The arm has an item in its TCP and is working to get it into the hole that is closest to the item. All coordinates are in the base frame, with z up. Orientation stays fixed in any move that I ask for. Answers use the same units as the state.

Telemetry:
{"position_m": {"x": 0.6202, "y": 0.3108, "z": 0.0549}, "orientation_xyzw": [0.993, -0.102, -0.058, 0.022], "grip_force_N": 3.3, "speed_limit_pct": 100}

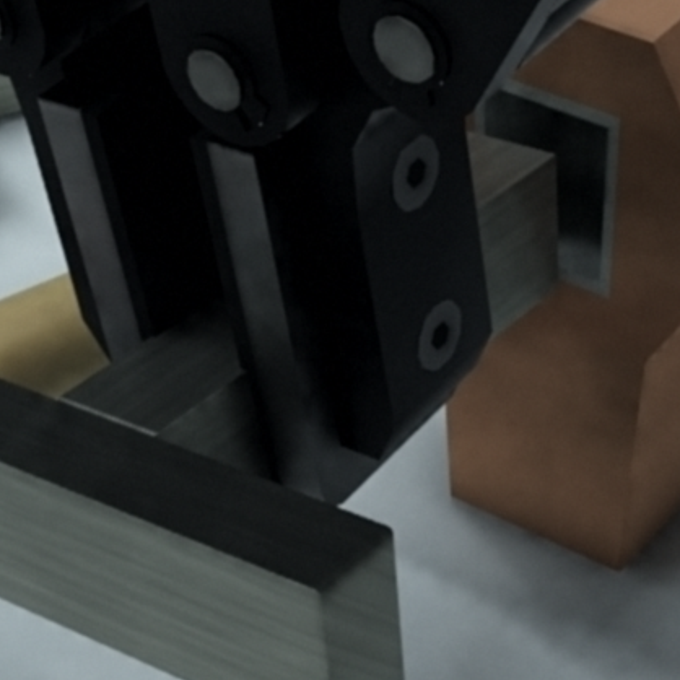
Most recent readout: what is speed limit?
100%
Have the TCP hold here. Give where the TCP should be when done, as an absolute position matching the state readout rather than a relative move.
{"x": 0.6202, "y": 0.3108, "z": 0.0549}
